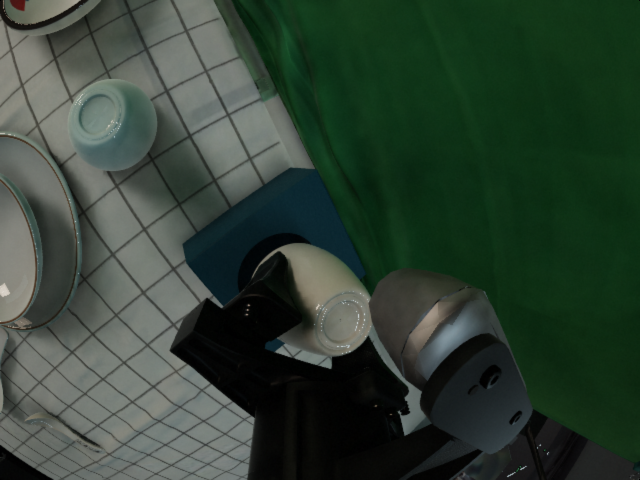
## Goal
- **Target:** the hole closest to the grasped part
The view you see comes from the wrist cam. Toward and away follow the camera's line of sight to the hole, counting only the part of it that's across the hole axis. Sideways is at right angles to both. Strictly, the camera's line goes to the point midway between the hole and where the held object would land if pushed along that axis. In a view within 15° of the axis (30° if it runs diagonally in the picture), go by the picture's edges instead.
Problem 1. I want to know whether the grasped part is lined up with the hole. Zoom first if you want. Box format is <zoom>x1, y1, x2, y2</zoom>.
<zoom>170, 160, 390, 380</zoom>
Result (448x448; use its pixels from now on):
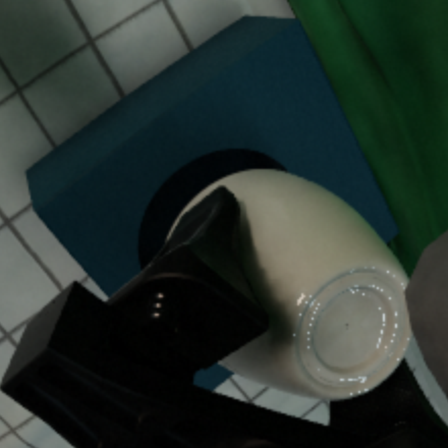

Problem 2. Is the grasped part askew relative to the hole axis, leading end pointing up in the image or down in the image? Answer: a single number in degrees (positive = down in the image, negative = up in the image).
+4

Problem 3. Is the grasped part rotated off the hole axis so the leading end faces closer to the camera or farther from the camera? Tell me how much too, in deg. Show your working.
Leading end at (255, 264)
50 mm back along its center line: (313, 303)
If it were straight, that would be at (324, 326)
The difference has a component of 21.0 px closer to the camera
At about 2.23 px/mm, that's 21.0 / 2.23 = 9.4 mm
Its tail end leans asin(9.4 / 50) = 11° that way, so its leading end points farther from the camera
=> farther, 11 deg

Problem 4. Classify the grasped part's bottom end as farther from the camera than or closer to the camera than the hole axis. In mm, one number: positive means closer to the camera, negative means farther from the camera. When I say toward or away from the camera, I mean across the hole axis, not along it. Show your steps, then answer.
Leading end at (255, 264), hole at (226, 236)
Gap along the axis ≈ 24.0 mm
Pushed straight in, it lands at (230, 241)
Its miss has a component of 6.4 px farther from the camera
Scale that way ≈ 1.99 px/mm
Offset = 6.4 / 1.99 = 3.2 mm
=> -3.2

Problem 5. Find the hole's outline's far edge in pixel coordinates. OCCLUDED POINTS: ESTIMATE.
(278, 284)

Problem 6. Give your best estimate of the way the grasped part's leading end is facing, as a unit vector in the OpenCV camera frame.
[-0.44, -0.09, 0.89]

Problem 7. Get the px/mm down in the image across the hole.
2.4
